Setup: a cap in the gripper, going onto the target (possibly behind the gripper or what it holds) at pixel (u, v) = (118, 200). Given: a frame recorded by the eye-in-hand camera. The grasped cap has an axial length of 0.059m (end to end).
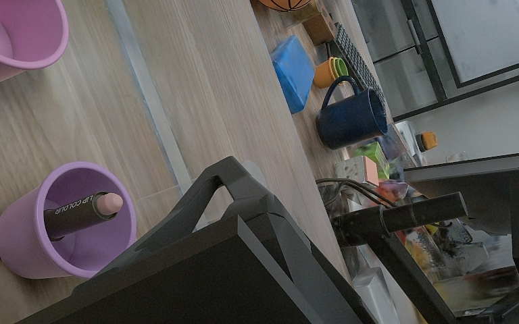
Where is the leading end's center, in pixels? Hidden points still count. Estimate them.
[148, 218]
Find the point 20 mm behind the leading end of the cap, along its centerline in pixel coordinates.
[181, 207]
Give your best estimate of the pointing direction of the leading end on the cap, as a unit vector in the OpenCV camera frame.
[-0.84, 0.30, 0.45]
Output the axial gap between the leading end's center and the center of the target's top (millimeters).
22.1 mm
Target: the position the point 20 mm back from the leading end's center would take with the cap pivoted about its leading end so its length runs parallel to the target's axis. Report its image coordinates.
[180, 208]
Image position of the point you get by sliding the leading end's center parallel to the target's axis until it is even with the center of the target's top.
[115, 228]
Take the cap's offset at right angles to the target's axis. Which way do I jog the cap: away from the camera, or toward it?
away
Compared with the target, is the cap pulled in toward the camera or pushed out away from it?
Pulled in
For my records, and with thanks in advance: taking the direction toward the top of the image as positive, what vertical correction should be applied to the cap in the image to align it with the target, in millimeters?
+12.7 mm
